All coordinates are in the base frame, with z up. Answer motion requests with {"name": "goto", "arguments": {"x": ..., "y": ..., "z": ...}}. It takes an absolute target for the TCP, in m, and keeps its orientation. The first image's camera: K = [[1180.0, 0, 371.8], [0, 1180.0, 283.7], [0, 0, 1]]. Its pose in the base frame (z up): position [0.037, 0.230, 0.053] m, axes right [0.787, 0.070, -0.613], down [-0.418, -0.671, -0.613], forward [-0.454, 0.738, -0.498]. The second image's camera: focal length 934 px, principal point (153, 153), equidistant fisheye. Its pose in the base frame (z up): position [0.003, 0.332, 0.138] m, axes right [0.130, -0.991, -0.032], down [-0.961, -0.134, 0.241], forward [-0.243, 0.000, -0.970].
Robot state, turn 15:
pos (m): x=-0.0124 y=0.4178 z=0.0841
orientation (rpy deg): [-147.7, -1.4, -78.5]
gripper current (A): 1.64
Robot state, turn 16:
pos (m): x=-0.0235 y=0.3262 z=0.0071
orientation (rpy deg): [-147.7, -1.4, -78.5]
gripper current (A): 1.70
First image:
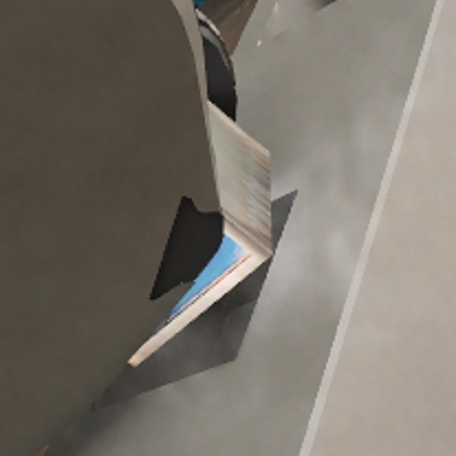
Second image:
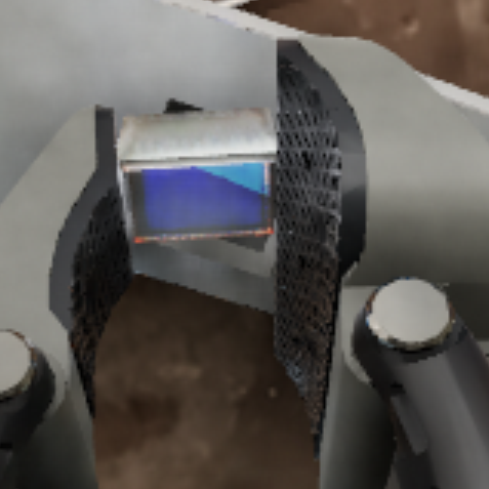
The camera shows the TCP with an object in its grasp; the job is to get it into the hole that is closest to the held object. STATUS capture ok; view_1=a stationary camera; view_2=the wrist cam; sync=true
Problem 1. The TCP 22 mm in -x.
{"name": "goto", "arguments": {"x": -0.0455, "y": 0.3262, "z": 0.0071}}
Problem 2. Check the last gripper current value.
1.70 A
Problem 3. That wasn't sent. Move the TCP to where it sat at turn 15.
{"name": "goto", "arguments": {"x": -0.0124, "y": 0.4178, "z": 0.0841}}
